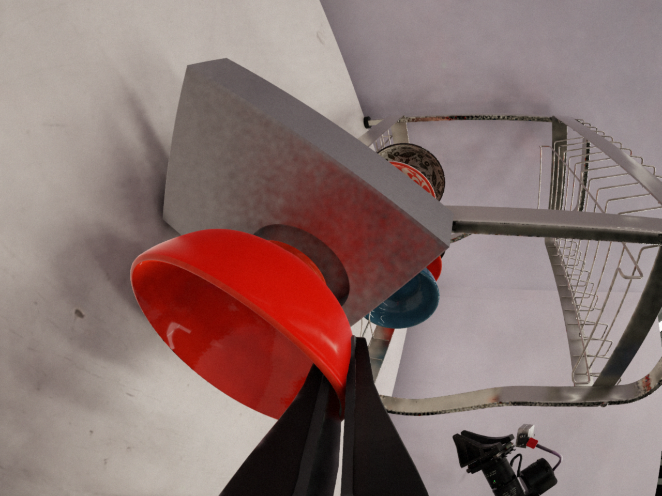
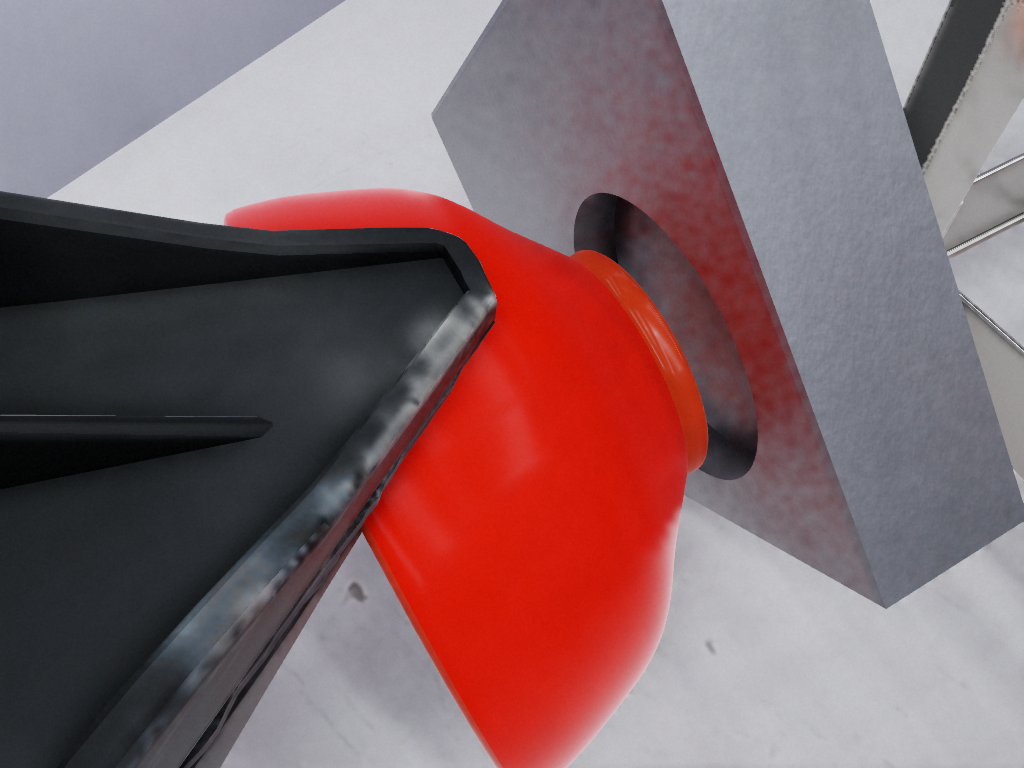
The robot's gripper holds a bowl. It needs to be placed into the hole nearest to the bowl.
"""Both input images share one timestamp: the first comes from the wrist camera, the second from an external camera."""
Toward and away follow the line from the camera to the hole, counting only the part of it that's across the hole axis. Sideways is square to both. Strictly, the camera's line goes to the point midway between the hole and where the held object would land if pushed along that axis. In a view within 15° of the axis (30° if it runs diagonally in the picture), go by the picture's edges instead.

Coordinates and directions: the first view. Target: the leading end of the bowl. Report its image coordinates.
(285, 277)
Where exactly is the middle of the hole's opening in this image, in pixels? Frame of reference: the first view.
(295, 273)
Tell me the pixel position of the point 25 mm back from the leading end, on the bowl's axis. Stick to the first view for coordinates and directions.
(261, 309)
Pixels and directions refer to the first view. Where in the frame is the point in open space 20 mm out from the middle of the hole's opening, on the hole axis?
(277, 298)
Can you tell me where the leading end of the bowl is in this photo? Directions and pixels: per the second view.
(635, 360)
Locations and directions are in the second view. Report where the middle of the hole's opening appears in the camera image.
(654, 341)
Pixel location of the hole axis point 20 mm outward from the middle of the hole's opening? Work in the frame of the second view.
(567, 386)
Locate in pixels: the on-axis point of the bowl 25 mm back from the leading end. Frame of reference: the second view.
(527, 417)
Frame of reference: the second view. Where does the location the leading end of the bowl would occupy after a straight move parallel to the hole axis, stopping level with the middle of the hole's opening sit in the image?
(652, 351)
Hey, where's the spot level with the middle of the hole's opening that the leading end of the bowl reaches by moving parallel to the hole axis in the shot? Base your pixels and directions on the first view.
(289, 272)
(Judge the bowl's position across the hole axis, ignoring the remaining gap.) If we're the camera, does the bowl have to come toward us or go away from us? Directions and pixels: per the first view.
toward us
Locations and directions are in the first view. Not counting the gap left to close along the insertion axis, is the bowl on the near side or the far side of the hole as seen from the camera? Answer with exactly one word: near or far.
far
